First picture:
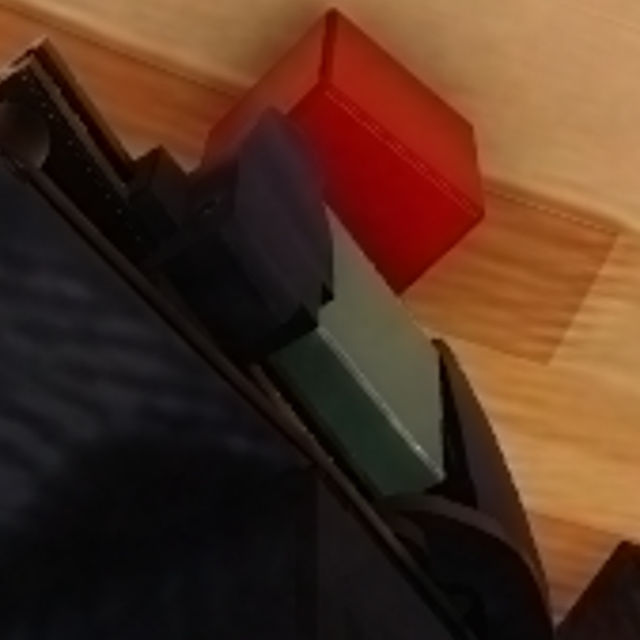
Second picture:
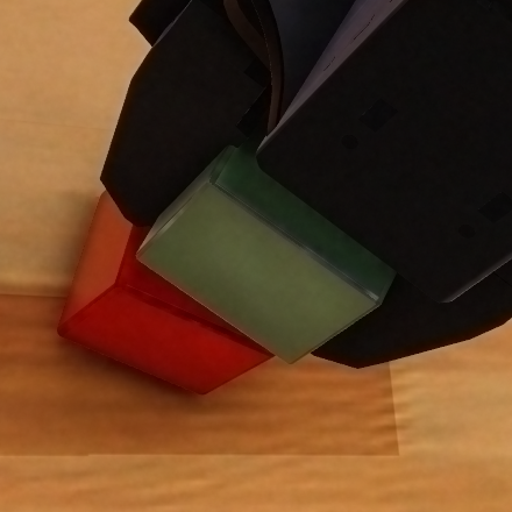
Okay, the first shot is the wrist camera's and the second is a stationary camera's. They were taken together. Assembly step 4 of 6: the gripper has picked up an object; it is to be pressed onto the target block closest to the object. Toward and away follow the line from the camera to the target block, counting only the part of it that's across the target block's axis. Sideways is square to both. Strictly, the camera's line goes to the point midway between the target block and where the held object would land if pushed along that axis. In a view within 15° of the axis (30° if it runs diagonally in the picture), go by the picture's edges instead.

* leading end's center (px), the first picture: (278, 325)
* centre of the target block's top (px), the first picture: (334, 222)
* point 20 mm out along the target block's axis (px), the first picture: (328, 302)
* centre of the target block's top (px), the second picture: (221, 244)
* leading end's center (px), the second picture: (253, 241)
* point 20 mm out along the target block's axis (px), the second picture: (276, 205)
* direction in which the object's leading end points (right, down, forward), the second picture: [-0.43, 0.34, 0.84]
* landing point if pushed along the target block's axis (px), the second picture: (200, 277)
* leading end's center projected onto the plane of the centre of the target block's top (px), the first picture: (288, 247)
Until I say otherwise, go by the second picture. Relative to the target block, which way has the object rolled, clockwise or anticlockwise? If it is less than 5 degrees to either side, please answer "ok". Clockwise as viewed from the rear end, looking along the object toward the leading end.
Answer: clockwise
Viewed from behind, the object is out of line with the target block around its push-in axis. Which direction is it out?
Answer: Clockwise
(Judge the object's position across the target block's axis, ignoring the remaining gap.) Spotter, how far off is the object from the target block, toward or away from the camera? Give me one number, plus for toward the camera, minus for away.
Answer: +6.9 mm
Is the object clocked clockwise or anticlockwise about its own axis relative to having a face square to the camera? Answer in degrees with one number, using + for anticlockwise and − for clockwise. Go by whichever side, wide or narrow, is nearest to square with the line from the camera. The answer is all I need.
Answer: 16
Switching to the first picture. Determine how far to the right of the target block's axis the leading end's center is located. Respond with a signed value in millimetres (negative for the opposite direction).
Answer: -5.8
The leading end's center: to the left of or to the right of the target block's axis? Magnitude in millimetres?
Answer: 5.8 mm left
